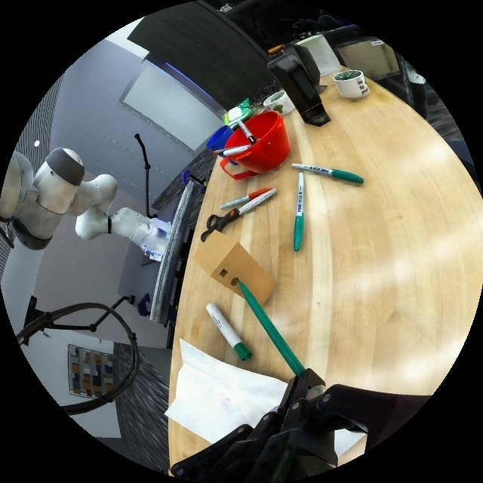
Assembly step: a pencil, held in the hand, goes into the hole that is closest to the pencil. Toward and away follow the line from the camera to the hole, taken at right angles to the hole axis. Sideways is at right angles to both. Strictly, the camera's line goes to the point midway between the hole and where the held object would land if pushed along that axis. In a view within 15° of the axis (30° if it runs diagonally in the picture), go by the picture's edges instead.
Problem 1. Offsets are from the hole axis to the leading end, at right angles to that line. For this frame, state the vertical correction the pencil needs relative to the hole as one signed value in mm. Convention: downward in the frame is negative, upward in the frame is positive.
-3.5 mm
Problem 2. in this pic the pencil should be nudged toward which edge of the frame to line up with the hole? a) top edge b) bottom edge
b
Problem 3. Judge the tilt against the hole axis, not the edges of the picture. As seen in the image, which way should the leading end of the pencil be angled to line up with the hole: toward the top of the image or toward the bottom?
bottom
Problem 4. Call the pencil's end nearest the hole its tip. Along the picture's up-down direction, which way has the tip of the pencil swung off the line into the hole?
Upward
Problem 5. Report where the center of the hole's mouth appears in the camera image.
(234, 281)
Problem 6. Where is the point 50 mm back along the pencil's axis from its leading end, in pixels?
(263, 319)
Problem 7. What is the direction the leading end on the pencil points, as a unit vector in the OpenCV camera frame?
[-0.43, -0.51, 0.74]
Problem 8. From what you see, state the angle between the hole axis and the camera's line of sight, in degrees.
48°
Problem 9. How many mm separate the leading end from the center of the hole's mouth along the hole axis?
2.8 mm
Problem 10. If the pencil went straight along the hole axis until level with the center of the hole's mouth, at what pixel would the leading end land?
(237, 279)
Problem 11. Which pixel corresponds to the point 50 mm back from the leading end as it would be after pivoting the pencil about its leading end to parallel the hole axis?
(274, 307)
